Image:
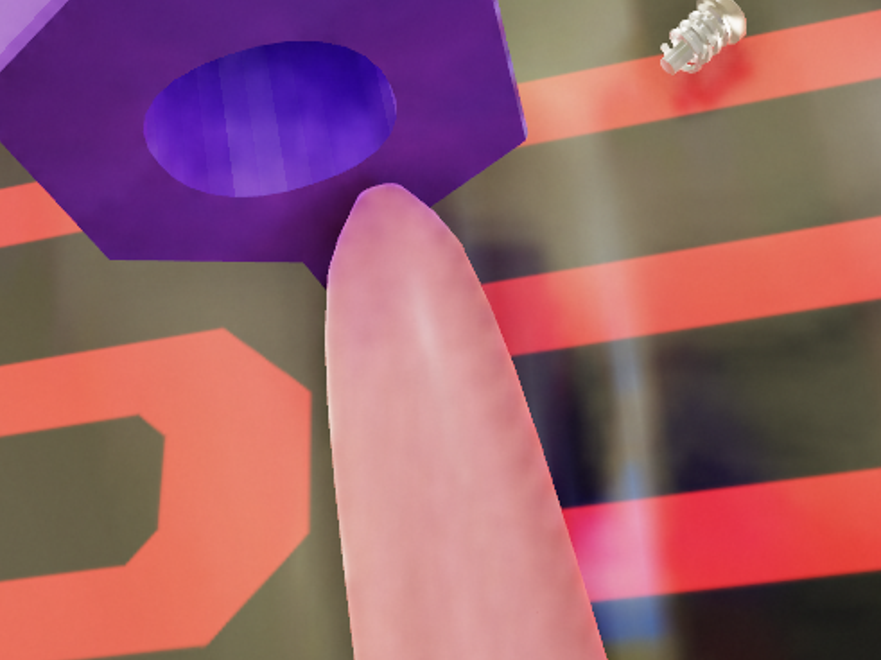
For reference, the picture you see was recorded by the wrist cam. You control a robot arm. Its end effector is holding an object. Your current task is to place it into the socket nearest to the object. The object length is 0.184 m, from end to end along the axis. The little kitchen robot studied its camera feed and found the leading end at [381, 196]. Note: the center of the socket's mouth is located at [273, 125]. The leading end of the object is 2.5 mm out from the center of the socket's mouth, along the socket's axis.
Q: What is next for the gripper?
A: Tilt the object's rear end 6° toward the camera, pivoting on its leading end. Shift the object 5 mm left and 4 mm toward the camera. Then slide it straight in.
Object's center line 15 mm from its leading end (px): [439, 466]
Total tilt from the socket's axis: 6°
